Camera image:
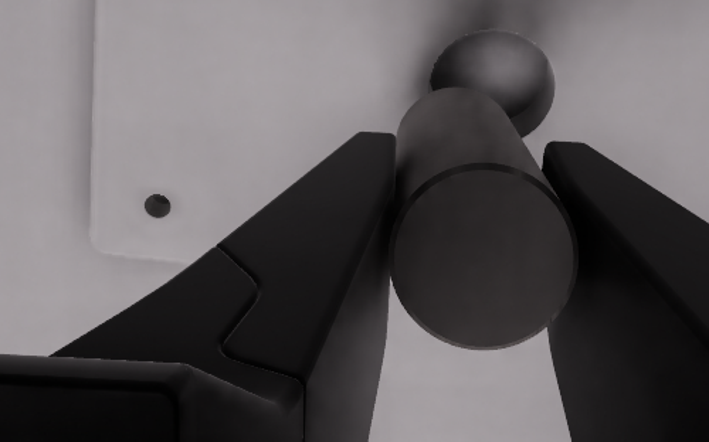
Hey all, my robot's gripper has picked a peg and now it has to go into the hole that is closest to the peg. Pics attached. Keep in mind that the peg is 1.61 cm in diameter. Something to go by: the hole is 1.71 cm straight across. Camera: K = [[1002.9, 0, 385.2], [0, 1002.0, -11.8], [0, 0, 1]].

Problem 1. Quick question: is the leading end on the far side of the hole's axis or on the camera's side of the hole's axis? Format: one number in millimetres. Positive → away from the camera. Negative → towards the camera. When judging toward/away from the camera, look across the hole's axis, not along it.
+4.6
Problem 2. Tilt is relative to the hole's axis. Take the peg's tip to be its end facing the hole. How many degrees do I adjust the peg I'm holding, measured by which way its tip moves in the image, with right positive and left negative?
2°
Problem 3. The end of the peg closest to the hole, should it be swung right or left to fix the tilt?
It should be swung right.
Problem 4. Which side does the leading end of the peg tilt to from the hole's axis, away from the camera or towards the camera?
Away
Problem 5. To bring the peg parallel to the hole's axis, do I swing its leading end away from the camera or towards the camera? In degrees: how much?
Towards, 15°
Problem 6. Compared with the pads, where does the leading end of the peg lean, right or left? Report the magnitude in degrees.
Right, 1°
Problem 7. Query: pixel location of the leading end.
(455, 146)
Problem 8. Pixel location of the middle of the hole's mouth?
(491, 88)
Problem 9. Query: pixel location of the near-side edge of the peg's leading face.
(444, 87)
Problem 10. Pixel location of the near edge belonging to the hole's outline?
(482, 30)
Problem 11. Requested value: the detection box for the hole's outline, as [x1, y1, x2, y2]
[430, 29, 554, 145]
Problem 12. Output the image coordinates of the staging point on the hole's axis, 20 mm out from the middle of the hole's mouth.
(506, 153)
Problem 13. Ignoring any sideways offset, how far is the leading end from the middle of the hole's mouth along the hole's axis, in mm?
6.7 mm
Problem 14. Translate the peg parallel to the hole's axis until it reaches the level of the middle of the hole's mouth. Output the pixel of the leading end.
(452, 125)
